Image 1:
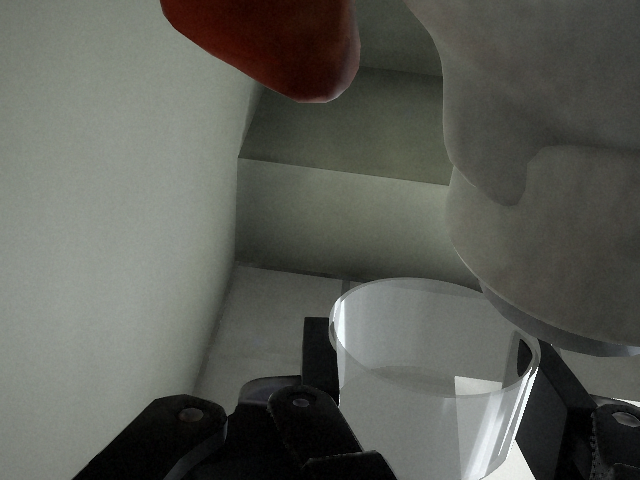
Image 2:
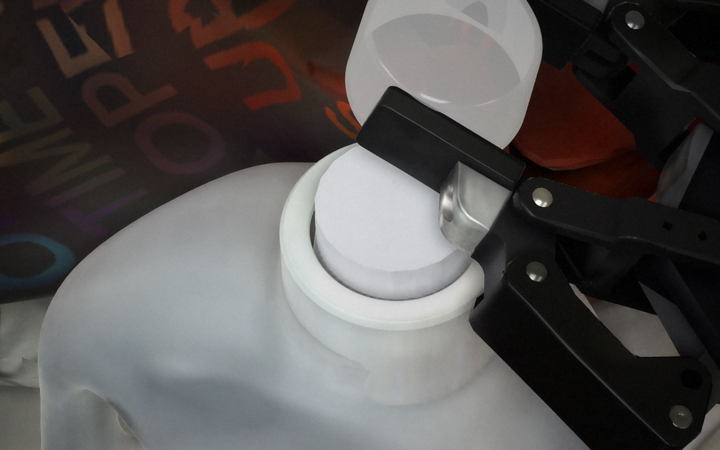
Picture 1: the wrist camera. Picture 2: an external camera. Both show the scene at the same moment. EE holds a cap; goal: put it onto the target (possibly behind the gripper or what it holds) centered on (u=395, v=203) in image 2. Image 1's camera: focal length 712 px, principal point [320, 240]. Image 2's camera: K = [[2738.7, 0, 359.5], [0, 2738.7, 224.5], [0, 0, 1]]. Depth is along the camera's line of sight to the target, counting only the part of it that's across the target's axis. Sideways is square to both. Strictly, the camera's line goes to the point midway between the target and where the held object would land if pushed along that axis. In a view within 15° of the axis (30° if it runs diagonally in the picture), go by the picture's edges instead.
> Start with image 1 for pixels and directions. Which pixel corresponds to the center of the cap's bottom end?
[433, 329]
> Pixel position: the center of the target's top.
[572, 286]
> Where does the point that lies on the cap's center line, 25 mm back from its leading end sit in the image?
[417, 418]
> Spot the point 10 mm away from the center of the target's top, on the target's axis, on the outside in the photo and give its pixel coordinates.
[558, 321]
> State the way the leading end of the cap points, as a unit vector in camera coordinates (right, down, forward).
[0.08, -0.89, -0.45]
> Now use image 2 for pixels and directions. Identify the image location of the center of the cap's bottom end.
[436, 88]
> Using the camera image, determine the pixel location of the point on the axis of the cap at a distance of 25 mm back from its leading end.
[454, 33]
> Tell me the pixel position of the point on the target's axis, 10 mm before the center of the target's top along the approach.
[396, 180]
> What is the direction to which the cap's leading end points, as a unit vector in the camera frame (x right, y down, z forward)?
[-0.15, 0.48, 0.86]
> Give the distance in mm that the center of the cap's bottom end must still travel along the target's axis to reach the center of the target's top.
15.8 mm
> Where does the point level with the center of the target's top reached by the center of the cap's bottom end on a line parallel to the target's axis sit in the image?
[434, 125]
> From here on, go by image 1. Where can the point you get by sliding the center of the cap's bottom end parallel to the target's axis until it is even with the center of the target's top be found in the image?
[447, 273]
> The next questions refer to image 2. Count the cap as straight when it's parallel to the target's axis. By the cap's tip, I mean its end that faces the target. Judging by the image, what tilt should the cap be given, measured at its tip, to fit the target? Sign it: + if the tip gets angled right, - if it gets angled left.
9°
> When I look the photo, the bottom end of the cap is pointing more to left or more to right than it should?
left
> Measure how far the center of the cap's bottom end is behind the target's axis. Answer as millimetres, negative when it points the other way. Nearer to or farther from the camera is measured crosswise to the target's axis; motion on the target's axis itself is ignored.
24.3
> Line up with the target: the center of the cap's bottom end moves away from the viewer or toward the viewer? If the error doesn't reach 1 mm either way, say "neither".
toward
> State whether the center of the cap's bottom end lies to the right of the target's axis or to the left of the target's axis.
right
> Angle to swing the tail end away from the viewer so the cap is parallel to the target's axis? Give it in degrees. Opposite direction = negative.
5
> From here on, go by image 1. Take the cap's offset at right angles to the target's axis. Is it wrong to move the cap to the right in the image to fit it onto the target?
No
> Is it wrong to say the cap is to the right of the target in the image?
Yes
